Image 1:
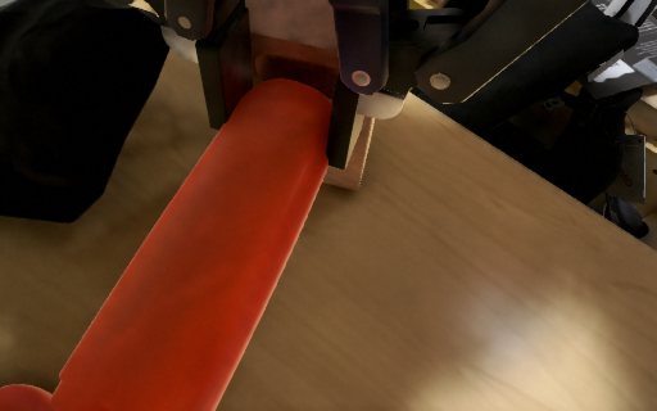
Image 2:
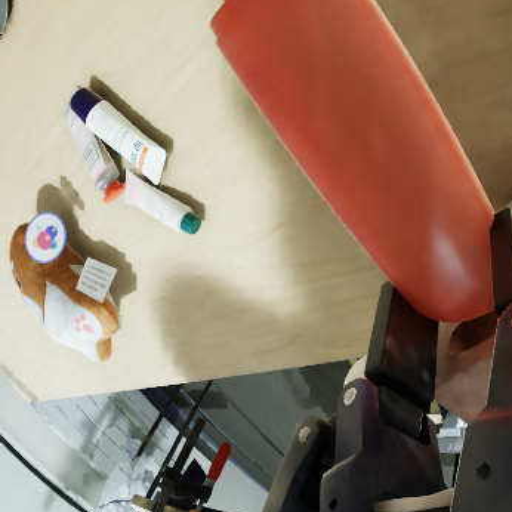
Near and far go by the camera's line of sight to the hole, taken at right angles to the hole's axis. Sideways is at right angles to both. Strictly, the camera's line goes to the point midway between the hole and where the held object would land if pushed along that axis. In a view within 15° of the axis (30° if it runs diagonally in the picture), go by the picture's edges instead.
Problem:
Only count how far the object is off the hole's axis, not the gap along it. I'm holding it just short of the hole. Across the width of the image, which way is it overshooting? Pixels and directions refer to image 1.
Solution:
To the right.
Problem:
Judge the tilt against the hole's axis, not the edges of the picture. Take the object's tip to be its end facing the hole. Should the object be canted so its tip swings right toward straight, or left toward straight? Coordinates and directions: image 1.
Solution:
Left
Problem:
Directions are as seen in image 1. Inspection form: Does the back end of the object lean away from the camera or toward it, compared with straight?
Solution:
The back end leans 6° away from the camera.
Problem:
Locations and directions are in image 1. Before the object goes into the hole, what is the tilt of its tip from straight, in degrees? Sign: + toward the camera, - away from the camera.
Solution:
+6°
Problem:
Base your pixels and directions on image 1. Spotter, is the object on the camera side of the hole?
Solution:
No
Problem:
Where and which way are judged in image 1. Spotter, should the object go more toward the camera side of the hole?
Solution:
Yes
